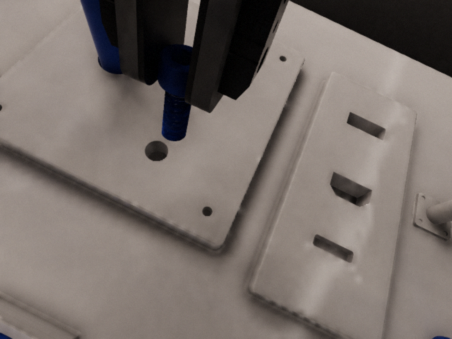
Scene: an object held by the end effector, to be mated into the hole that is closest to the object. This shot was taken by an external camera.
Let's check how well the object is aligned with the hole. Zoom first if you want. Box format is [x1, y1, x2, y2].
[60, 20, 260, 220]
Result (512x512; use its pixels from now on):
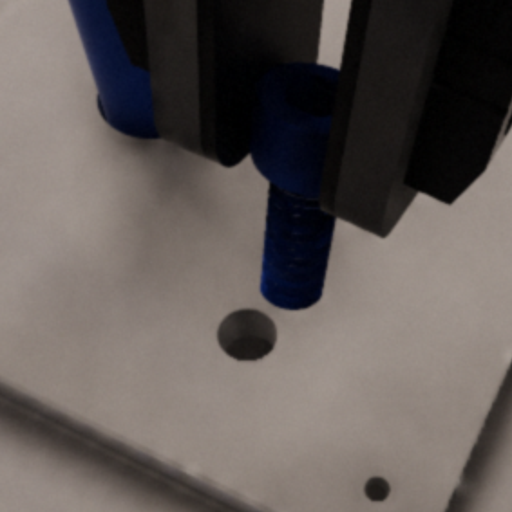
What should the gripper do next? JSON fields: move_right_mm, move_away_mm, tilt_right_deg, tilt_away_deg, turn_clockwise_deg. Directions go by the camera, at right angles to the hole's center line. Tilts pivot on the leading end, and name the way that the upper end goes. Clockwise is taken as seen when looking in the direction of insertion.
{"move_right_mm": -6.5, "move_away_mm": 3.8, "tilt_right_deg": -6, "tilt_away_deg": -13, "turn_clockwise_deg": 0}
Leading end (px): [291, 289]
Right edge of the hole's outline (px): [276, 332]
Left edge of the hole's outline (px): [218, 335]
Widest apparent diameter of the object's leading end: 62 px
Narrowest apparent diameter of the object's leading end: 44 px
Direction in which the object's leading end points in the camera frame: [-0.24, 0.59, 0.77]
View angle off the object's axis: 44°
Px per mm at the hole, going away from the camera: 5.7
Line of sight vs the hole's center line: 27°
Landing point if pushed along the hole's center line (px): [291, 353]
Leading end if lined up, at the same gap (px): [238, 266]
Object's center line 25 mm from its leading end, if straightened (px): [291, 161]
